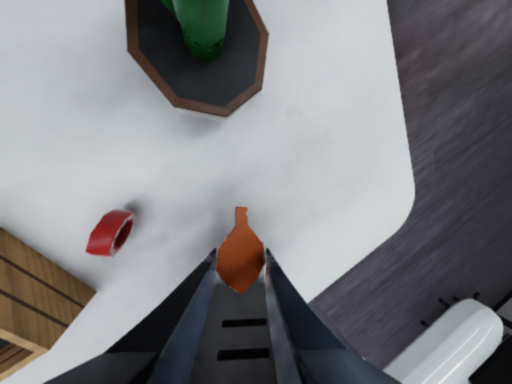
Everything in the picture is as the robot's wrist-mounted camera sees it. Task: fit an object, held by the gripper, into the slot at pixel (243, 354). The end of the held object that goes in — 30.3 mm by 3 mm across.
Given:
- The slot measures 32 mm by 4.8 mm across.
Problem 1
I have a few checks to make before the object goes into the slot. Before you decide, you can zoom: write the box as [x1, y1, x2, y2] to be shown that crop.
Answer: [80, 120, 340, 380]
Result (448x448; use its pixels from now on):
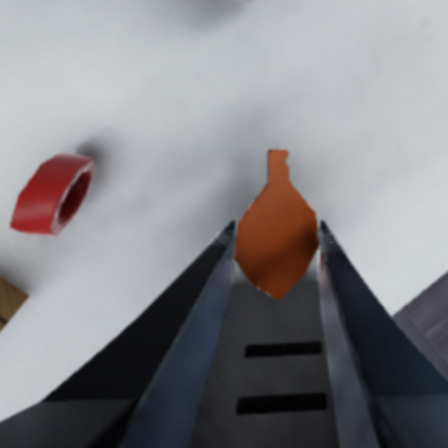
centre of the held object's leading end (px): [279, 298]
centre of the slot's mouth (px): [281, 403]
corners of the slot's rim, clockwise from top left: [237, 397], [326, 392], [327, 409], [234, 415]
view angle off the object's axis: 55 deg
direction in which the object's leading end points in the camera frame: [0.01, 1.00, 0.02]
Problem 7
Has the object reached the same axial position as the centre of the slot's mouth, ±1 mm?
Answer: no
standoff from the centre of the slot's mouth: 28.3 mm
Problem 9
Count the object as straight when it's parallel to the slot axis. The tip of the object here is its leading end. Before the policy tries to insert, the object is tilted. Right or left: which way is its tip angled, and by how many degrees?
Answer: Left, 2 degrees
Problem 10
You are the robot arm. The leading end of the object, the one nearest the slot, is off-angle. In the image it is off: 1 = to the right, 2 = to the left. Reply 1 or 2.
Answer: 2
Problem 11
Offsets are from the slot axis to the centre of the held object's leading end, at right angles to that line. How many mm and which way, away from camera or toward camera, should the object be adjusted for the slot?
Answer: 16.5 mm toward the camera.
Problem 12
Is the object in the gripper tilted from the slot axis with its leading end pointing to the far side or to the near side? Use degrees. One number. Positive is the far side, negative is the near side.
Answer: -14
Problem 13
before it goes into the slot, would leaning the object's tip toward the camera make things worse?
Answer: yes
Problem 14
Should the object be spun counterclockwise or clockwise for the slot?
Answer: Clockwise
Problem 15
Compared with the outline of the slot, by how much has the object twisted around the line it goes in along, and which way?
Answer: Anticlockwise, 17°.
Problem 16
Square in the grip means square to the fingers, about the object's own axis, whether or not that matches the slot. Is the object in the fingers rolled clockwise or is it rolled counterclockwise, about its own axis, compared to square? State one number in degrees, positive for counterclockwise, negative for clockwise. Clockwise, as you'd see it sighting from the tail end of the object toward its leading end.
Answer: 18
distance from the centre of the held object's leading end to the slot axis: 16.5 mm
